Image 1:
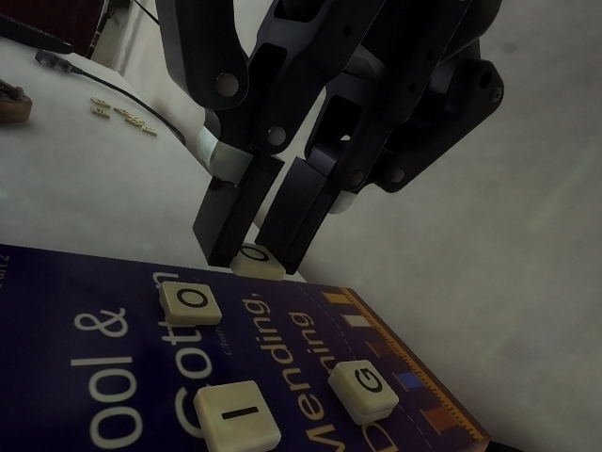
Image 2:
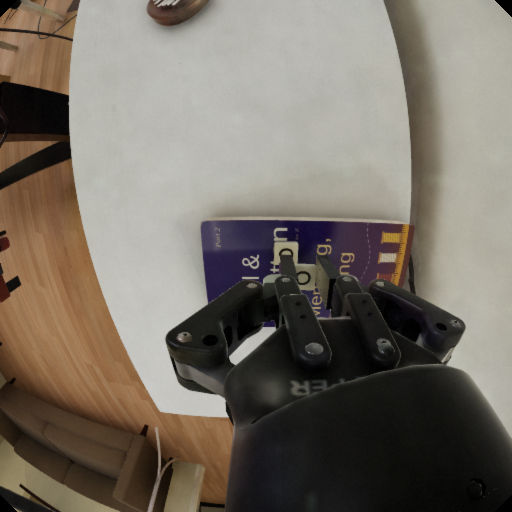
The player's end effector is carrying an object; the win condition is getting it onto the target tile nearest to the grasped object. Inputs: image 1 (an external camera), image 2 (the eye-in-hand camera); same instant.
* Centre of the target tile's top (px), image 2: [286, 254]
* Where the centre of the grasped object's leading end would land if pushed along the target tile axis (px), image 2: [297, 264]
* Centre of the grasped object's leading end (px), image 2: [301, 276]
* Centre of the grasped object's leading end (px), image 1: [249, 264]
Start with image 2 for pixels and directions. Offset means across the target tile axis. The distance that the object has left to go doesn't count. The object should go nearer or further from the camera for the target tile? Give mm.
Nearer, 11 mm.
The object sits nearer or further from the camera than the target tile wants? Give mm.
Further, 11 mm.
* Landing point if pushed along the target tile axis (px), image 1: [223, 314]
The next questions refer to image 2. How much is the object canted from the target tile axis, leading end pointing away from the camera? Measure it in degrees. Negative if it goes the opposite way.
5
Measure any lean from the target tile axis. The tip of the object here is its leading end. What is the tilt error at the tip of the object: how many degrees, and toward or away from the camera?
5° away from the camera
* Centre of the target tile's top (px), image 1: [192, 297]
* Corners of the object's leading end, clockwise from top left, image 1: [215, 247], [260, 255], [283, 281], [234, 275]
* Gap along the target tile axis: 23 mm
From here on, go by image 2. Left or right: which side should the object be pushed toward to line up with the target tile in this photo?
left
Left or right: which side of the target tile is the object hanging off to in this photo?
right
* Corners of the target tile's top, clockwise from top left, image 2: [274, 242], [298, 243], [297, 265], [274, 265]
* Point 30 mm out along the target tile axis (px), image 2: [290, 269]
